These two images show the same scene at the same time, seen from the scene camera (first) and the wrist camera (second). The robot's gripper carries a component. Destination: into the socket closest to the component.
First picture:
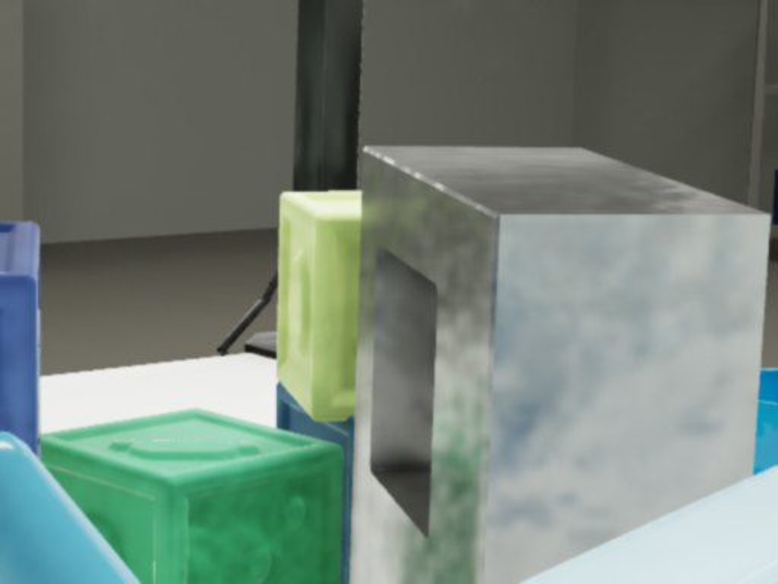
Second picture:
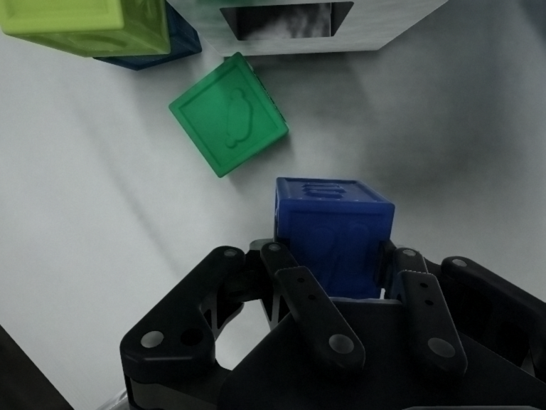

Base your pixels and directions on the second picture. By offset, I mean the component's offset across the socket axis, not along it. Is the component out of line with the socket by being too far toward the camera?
Yes
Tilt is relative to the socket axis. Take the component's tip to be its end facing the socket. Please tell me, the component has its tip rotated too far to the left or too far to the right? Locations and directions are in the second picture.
Too far to the right.
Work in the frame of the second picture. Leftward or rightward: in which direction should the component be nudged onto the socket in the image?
Leftward
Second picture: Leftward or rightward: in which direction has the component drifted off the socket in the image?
Rightward
